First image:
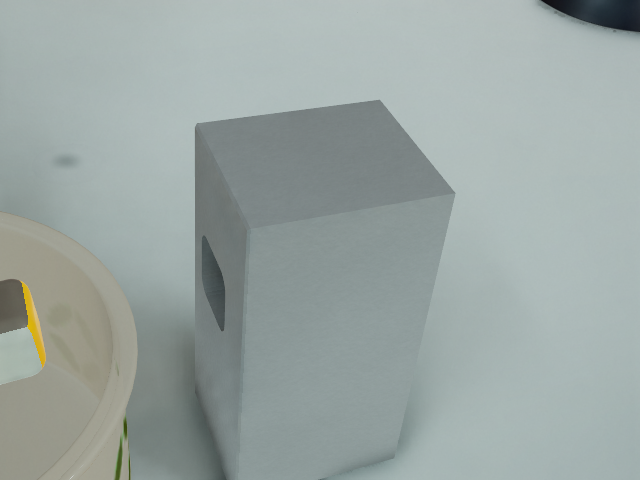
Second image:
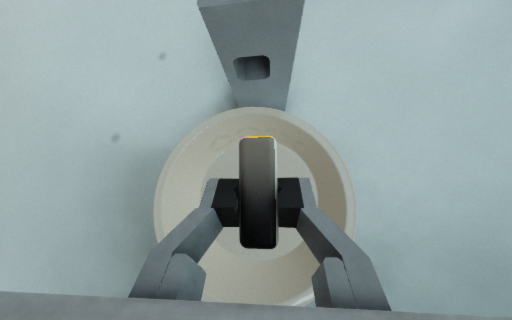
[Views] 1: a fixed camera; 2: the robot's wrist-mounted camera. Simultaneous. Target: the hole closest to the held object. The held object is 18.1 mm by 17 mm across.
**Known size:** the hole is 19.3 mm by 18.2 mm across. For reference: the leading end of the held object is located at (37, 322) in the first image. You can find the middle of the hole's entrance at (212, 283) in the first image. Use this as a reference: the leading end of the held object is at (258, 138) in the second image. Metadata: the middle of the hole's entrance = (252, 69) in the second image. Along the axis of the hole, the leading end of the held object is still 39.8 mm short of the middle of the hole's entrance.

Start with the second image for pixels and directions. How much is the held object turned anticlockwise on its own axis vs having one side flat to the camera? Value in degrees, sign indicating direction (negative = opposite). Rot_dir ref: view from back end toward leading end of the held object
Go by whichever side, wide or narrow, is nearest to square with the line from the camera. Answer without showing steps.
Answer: 4
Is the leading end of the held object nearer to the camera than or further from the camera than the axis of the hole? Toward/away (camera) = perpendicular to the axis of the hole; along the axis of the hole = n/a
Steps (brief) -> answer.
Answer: The second image: leading end at (258, 138), hole at (252, 69)
The first image: leading end at (37, 322), hole at (212, 283)
Let g be the gap along the axis, d the offset away from the second image's camera, and s the offset to the right in the second image
s ≈ 2.5 mm
In the second image it looks 30.5 mm out along the axis: 0.78 g + 0.62 d - 0.01 s = 30.5
In the first image it looks 1.3 mm across the axis (down is positive): 0.66 d + 0.76 s = 1.3
Solving: g = 39.9 mm, d = -0.9 mm
Answer: Nearer
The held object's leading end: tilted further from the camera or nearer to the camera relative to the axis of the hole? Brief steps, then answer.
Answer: If it were straight, the held object would be seen about 73° from end-on
It's seen about 79° from end-on
Its back end leans 79 - 73 = 6° further from the camera, so its leading end points nearer to the camera
Answer: Nearer
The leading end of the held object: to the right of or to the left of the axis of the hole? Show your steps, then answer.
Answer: Leading end at (258, 138), hole at (252, 69)
Gap along the axis ≈ 39.8 mm
Pushed straight in, it lands at (256, 68)
Its miss has a component of 4.5 px to the right
Scale that way ≈ 1.82 px/mm
Offset = 4.5 / 1.82 = 2.5 mm
Answer: Right
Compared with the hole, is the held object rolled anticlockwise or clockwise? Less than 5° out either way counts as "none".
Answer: none
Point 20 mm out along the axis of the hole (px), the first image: (127, 299)
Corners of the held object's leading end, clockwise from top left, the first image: (25, 273), (40, 321), (50, 372), (35, 324)
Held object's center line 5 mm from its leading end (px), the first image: (14, 328)
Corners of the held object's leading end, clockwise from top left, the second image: (239, 135), (274, 134), (274, 140), (244, 141)
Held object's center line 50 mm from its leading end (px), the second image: (259, 239)
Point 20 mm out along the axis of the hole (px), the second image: (252, 102)
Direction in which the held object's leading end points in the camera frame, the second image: [-0.01, -1.00, 0.07]
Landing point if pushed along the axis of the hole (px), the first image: (216, 288)
